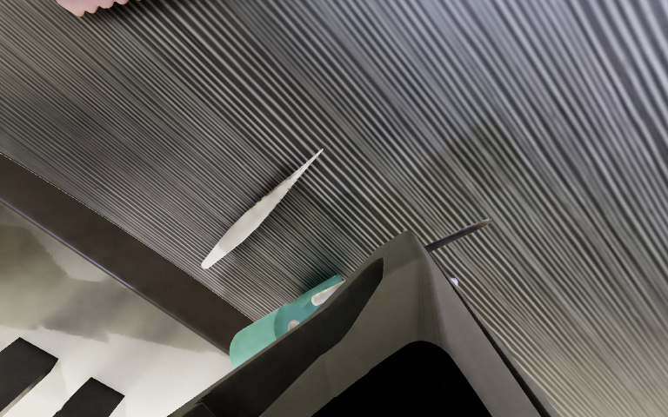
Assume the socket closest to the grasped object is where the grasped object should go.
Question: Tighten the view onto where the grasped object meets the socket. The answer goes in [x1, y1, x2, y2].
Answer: [250, 240, 350, 340]
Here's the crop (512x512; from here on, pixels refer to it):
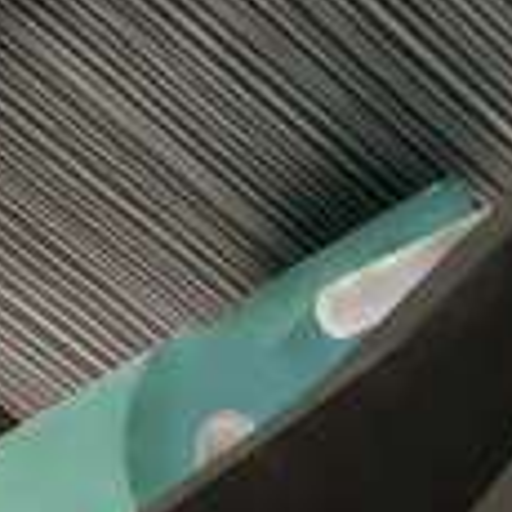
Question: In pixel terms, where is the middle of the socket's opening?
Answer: (231, 453)
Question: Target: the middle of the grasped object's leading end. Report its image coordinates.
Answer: (335, 311)
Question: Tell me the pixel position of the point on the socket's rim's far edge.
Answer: (255, 440)
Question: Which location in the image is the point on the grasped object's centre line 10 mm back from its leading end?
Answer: (406, 278)
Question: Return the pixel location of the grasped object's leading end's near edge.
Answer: (315, 320)
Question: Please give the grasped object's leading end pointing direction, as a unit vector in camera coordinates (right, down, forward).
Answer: [-0.58, 0.48, 0.65]
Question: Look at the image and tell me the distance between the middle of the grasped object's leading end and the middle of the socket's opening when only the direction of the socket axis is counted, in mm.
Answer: 10.2
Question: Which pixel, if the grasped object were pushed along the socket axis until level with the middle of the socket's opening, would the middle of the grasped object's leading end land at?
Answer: (256, 353)
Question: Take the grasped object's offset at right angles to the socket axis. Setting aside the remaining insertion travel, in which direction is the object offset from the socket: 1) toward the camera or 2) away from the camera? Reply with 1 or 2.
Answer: 2
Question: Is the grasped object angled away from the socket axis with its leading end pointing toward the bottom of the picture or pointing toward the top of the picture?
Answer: up
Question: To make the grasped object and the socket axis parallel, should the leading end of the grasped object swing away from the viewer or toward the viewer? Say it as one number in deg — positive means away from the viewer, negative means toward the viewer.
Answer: -10.7
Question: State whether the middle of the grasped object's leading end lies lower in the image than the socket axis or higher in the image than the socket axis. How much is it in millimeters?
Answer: 6.0 mm higher
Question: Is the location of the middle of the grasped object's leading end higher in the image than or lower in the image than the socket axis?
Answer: higher
